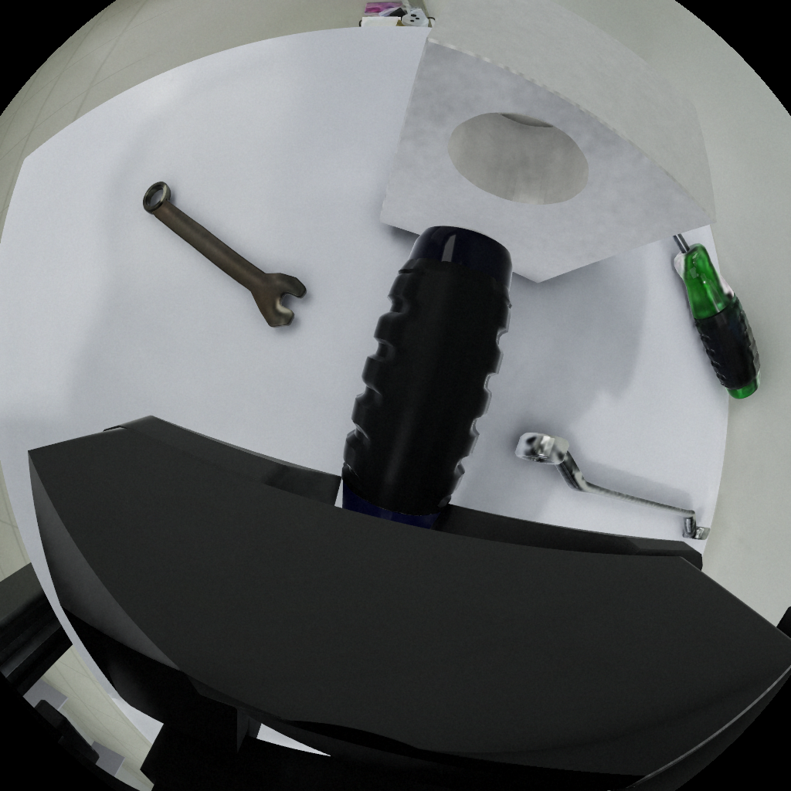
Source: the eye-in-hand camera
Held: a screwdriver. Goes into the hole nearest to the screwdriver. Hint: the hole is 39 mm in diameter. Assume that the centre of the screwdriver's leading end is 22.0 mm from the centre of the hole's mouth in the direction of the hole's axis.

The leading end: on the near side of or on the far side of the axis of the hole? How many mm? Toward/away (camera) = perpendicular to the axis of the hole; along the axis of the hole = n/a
far side, 10.6 mm
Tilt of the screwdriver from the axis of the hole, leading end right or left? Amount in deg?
0°
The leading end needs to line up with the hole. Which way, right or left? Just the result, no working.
right
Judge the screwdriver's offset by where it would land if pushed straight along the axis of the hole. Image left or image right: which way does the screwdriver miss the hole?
Image left
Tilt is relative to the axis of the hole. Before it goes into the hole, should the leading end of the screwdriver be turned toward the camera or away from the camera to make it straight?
away
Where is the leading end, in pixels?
(469, 237)
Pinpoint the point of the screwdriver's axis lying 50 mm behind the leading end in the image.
(419, 410)
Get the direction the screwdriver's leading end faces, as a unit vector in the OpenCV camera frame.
[0.28, -0.95, -0.15]
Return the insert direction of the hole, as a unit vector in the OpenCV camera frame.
[0.29, -0.96, -0.06]
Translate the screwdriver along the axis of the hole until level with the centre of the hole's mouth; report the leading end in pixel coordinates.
(485, 177)
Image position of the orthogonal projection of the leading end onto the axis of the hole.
(503, 228)
